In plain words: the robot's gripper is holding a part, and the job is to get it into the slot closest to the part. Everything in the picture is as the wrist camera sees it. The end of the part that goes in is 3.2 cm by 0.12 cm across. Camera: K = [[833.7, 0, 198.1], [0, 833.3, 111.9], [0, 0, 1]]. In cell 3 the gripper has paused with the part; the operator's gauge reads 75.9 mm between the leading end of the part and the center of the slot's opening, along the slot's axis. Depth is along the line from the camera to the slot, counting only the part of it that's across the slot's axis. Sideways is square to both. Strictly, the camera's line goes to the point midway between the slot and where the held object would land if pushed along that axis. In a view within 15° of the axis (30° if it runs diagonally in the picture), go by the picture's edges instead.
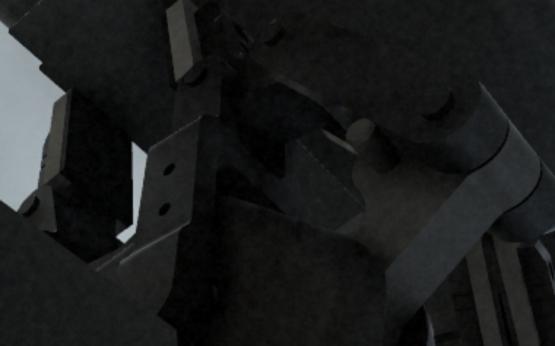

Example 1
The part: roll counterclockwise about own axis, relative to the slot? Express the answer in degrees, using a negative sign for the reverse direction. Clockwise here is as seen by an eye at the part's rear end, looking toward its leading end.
20.3
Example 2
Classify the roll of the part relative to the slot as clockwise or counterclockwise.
Counterclockwise
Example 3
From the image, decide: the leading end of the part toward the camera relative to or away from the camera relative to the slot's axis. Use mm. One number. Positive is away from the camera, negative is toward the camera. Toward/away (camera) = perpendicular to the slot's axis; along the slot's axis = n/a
-6.3
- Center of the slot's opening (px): x=468, y=331
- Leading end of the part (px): x=321, y=239
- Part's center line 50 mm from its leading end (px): x=211, y=136
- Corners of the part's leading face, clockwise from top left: x=278, y=268, x=364, y=207, x=365, y=210, x=279, y=270
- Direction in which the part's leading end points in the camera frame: [0.65, 0.62, 0.44]
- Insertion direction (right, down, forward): [0.64, 0.63, 0.43]
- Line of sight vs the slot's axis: 41.8 degrees
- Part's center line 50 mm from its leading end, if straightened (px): x=212, y=134
